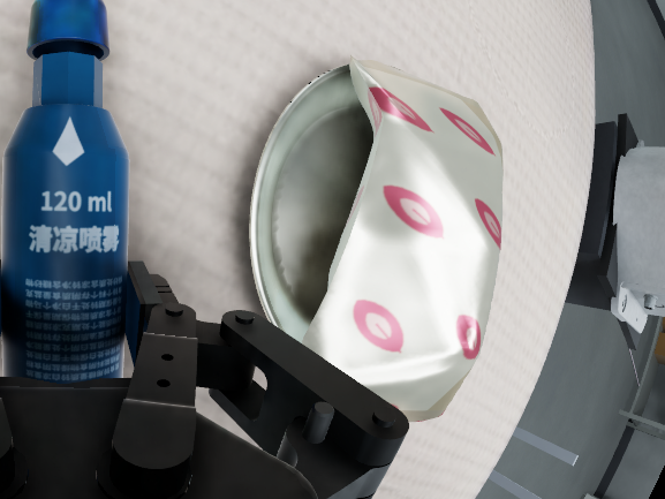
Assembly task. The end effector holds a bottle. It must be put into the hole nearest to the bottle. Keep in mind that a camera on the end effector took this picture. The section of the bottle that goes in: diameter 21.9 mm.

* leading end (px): [68, 62]
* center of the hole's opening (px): [68, 53]
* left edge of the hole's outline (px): [32, 53]
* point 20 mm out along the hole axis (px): [67, 108]
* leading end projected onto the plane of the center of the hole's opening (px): [68, 51]
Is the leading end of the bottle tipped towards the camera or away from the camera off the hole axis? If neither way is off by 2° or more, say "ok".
ok
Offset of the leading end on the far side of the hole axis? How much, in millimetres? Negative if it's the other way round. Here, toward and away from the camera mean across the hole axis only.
-1.7
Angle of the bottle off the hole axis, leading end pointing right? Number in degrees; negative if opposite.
0.4
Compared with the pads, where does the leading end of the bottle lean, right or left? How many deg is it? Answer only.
0.2° right
